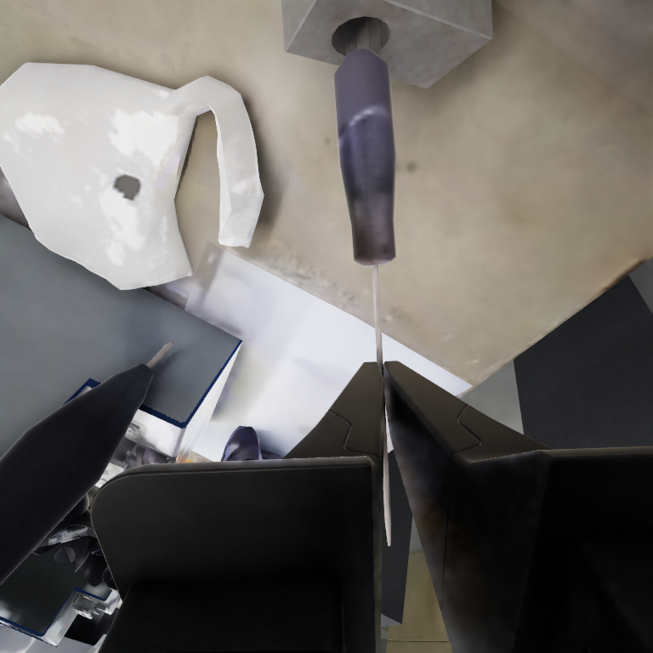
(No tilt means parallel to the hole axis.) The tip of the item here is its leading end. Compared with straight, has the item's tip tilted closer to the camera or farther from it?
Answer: Farther from the camera.
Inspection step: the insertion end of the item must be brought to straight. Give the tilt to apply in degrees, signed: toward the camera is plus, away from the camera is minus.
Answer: 4°
